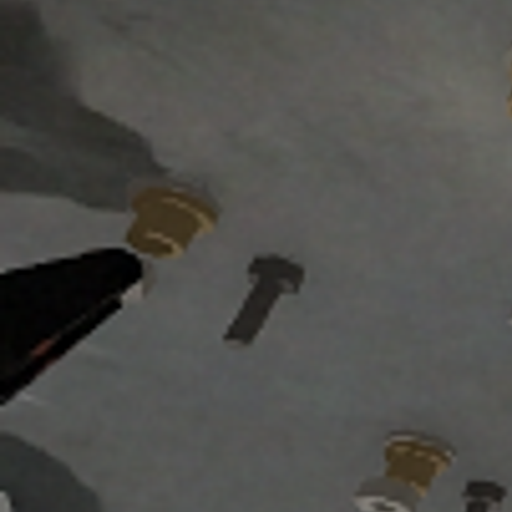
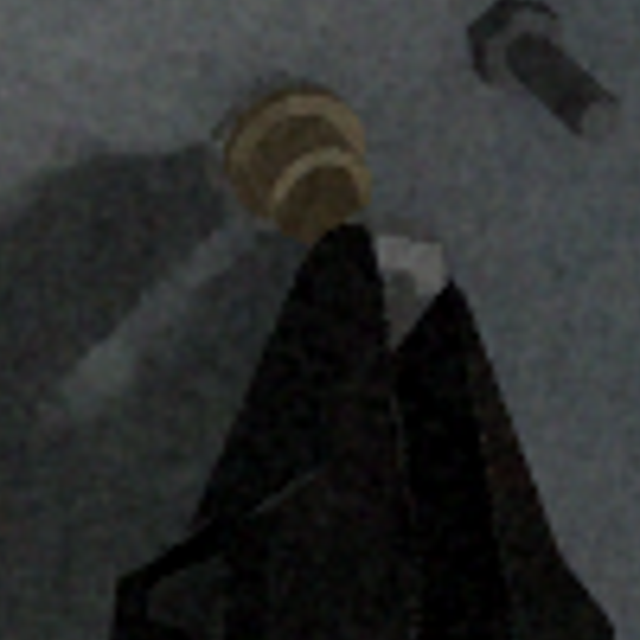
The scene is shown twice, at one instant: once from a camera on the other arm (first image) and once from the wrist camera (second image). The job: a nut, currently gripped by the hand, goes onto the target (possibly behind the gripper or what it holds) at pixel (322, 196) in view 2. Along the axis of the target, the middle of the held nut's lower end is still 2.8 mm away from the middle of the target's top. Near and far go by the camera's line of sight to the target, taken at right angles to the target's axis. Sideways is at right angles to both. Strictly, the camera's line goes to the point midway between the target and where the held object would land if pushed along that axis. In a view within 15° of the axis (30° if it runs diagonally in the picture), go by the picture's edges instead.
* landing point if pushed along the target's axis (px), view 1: (128, 253)
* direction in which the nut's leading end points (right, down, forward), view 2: [-0.31, -0.41, 0.86]
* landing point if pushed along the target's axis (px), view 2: (359, 250)
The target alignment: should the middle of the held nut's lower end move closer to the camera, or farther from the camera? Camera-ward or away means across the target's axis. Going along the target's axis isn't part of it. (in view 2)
closer
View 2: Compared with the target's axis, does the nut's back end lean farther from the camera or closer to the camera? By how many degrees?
closer, 4.4°
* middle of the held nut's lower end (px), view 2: (370, 266)
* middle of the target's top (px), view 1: (153, 245)
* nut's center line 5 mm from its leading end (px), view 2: (387, 293)
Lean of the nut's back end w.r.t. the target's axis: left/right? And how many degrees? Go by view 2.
left, 0.4°
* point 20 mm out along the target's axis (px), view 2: (403, 322)
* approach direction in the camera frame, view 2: [-0.34, -0.46, 0.82]
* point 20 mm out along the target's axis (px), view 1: (98, 332)
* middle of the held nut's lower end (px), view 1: (120, 265)
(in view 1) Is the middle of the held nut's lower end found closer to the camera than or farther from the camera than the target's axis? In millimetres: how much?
farther, 7.2 mm
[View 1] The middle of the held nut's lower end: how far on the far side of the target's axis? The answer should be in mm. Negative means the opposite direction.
7.2
